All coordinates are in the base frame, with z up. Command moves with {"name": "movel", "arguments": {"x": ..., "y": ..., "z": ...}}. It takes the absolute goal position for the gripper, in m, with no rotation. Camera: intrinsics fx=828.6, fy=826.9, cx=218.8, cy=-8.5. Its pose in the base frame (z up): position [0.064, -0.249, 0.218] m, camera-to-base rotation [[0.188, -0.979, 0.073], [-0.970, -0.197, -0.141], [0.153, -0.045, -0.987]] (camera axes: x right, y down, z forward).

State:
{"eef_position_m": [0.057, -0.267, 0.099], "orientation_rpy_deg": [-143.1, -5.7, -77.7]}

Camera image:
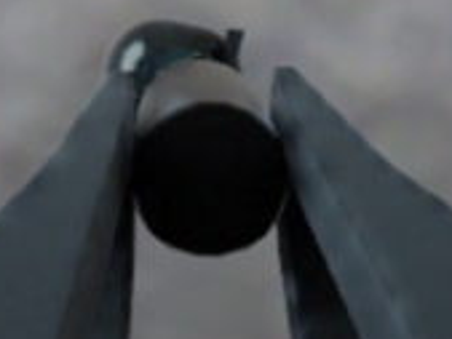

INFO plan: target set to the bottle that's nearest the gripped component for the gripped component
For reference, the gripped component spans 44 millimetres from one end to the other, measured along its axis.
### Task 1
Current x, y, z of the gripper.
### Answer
[0.057, -0.267, 0.099]
